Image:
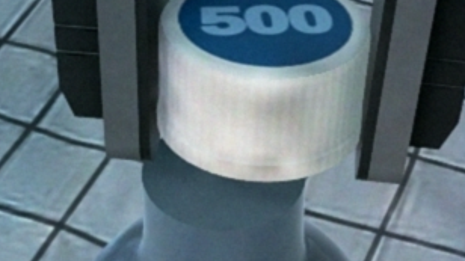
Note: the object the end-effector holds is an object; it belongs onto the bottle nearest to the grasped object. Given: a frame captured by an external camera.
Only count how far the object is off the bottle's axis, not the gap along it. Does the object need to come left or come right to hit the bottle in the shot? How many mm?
Left, 5.3 mm
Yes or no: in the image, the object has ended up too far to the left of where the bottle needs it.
No
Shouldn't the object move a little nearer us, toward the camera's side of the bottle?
Yes
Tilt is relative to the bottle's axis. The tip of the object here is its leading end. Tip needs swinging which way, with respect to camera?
Away from the camera.
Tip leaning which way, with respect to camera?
Toward the camera.
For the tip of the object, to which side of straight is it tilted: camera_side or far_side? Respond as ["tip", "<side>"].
["tip", "camera_side"]
